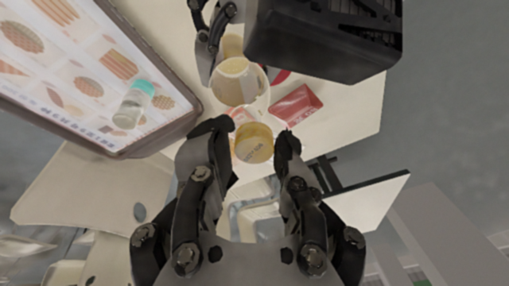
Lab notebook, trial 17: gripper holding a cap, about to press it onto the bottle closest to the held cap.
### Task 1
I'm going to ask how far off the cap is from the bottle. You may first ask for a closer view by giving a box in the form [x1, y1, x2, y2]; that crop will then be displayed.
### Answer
[180, 70, 280, 170]
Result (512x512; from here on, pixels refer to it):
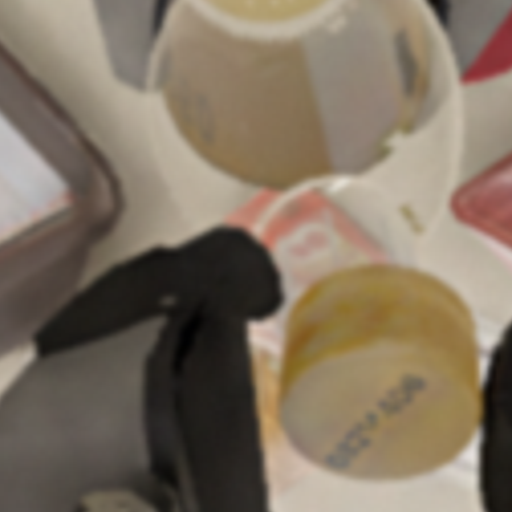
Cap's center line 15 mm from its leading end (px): [380, 411]
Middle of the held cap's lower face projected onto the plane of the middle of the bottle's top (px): [375, 318]
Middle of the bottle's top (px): [353, 317]
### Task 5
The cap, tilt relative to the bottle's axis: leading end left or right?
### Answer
Right
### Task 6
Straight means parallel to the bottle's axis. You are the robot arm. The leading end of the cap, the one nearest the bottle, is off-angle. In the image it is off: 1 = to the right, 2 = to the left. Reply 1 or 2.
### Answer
1
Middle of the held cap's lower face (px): [380, 338]
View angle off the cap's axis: 43 degrees
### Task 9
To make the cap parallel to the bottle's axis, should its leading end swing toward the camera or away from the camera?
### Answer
Toward
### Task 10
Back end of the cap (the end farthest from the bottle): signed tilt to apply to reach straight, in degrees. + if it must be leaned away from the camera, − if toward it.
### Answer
3°
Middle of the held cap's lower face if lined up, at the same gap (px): [357, 337]
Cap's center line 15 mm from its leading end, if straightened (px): [397, 412]
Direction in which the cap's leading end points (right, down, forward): [0.00, -0.71, 0.71]
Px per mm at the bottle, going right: 6.5
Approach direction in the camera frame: [-0.16, -0.72, 0.68]
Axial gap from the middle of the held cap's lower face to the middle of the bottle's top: 5 mm
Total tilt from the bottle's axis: 10 degrees
